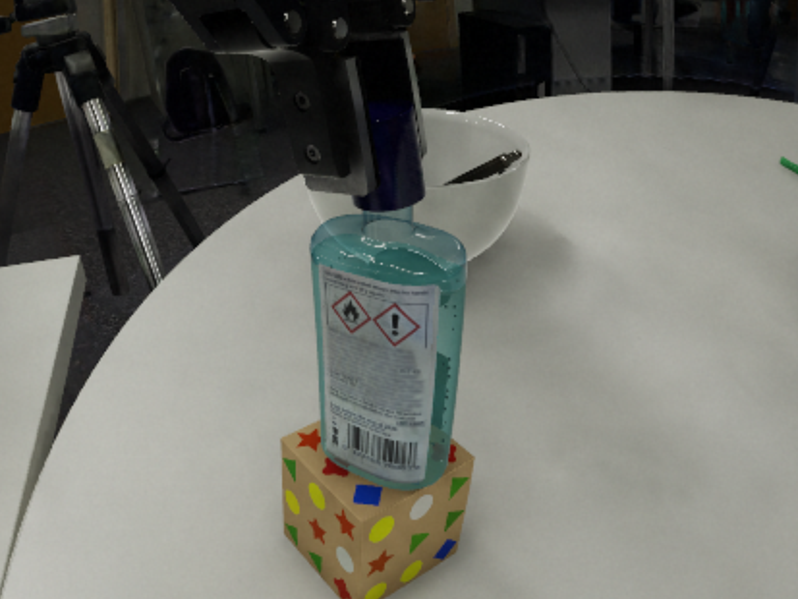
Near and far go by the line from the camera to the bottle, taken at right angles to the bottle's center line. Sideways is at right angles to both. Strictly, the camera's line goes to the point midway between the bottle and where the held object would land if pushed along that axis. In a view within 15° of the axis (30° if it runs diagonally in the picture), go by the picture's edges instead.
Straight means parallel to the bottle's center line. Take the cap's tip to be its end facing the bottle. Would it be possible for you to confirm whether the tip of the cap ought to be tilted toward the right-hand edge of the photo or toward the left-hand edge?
It ought to be tilted toward the left-hand edge.

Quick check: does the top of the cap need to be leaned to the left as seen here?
No.

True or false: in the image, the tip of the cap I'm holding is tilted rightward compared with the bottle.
True

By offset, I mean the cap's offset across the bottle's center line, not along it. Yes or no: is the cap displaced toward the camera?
No

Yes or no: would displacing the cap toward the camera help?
Yes

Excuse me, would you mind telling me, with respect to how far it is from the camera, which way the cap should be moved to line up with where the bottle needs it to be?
Nearer the camera
